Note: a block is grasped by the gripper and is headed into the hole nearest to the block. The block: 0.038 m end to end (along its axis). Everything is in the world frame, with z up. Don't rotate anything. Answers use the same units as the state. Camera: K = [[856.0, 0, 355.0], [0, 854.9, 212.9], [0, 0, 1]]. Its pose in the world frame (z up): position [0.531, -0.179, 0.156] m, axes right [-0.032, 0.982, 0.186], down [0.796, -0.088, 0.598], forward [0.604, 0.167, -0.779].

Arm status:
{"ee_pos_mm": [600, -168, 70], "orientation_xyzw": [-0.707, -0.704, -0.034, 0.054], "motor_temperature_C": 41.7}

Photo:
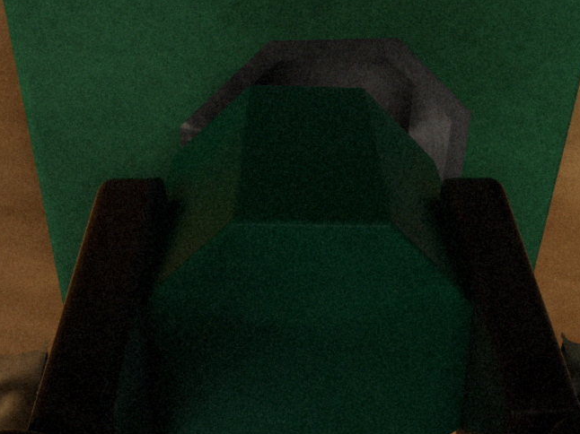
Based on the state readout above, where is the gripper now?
[600, -168, 70]
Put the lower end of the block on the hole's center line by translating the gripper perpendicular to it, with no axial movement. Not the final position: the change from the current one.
[2, 5, 0]
